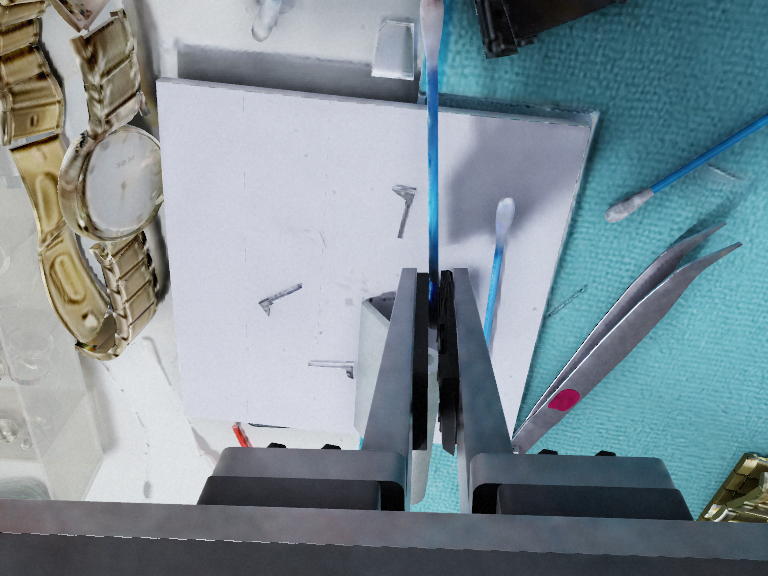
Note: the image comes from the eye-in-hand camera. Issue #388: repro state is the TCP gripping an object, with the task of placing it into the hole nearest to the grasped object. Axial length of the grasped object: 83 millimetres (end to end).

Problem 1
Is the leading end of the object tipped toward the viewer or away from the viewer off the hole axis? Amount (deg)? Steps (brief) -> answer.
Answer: If it were straight, the object would be seen about 56° from end-on
It's seen about 59° from end-on
Its tail end leans 59 - 56 = 3° away from the viewer, so its leading end points toward the viewer
Answer: Toward, 3 degrees

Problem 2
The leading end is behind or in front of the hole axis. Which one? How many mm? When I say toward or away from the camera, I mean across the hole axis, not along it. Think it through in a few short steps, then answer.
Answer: Leading end at (434, 328), hole at (423, 358)
Gap along the axis ≈ 11.4 mm
Pushed straight in, it lands at (429, 363)
Its miss has a component of 3.1 px toward the viewer
Scale that way ≈ 2.18 px/mm
Offset = 3.1 / 2.18 = 1.4 mm
Answer: In front, 1.4 mm

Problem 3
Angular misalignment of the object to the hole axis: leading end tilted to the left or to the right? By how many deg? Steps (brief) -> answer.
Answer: Leading end at (434, 328)
50 mm back along its center line: (433, 143)
If it were straight, that would be at (458, 147)
The difference has a component of 24.6 px to the left
At about 4.38 px/mm, that's 24.6 / 4.38 = 5.6 mm
Its tail end leans asin(5.6 / 50) = 6° that way, so its leading end points to the right
Answer: Right, 6 degrees

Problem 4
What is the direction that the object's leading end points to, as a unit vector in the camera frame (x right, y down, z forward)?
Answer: [0.04, 0.88, 0.47]

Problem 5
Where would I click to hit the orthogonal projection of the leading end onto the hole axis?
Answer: (427, 324)

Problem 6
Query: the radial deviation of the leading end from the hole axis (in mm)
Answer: 2.5 mm
